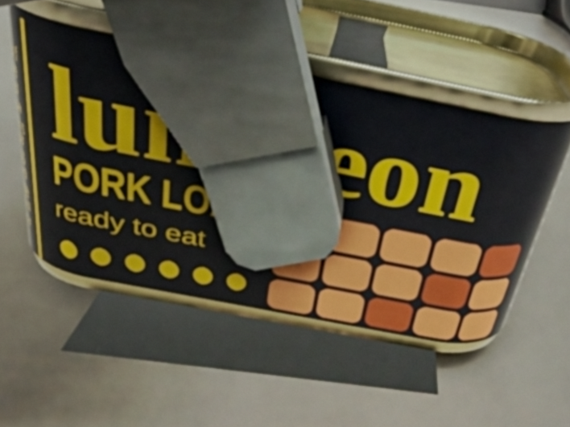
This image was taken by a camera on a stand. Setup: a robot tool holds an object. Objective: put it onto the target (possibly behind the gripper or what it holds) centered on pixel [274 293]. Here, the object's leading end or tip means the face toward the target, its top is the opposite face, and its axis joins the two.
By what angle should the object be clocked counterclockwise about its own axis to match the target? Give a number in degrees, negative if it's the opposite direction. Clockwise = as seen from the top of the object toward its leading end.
0
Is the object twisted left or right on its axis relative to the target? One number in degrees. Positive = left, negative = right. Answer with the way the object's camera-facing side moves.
0
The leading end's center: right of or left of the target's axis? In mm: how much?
Right, 0.7 mm
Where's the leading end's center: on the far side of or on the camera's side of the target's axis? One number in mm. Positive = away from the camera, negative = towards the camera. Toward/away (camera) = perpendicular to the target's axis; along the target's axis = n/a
+0.3
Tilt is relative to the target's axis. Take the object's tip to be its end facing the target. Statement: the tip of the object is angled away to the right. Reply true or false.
false
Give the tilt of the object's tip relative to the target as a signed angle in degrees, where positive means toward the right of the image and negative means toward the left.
-4°
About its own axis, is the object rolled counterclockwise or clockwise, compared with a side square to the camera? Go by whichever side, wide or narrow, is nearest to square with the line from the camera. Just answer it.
Clockwise
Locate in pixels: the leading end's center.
(279, 265)
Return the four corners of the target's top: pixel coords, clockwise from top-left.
(149, 214), (430, 252), (440, 398), (58, 350)
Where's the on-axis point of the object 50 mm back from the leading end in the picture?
(315, 17)
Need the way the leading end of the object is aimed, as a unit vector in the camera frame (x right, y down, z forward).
[-0.19, 0.81, 0.56]
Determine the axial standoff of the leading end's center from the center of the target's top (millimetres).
7.0 mm
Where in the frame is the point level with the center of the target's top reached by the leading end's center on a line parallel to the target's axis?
(277, 293)
